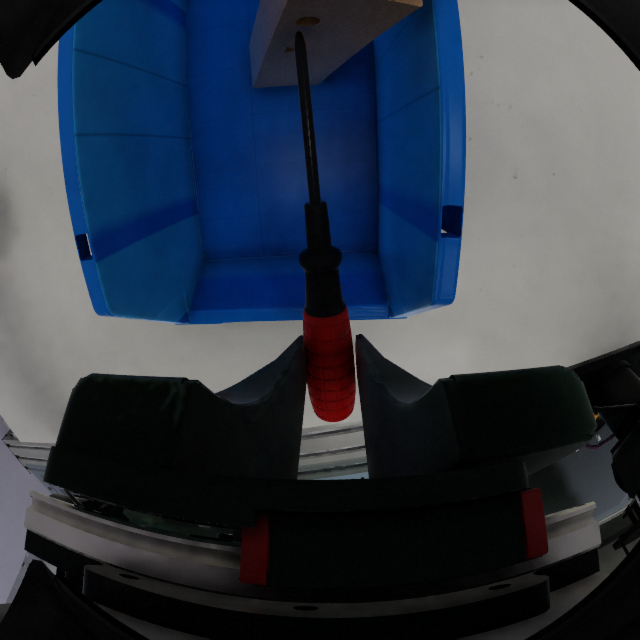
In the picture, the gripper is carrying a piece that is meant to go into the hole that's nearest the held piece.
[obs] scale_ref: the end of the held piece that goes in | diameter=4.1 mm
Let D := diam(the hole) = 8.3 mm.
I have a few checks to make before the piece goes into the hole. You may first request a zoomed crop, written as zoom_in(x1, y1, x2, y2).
zoom_in(250, 0, 360, 110)
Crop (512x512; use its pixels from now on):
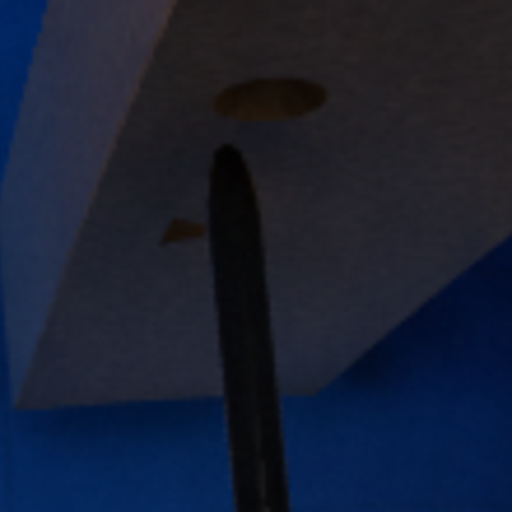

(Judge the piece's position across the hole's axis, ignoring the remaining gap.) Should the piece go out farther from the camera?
No

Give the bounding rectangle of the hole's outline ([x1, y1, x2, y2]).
[212, 77, 327, 121]

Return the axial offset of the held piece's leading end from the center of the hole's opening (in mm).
2.1 mm

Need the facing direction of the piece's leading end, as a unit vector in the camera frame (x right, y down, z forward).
[-0.09, -0.87, -0.48]

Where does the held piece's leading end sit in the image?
(226, 146)

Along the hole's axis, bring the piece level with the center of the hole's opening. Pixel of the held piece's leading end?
(224, 124)

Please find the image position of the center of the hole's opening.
(270, 100)

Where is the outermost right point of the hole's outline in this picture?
(328, 96)

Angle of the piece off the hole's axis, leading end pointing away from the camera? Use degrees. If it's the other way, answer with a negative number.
-2
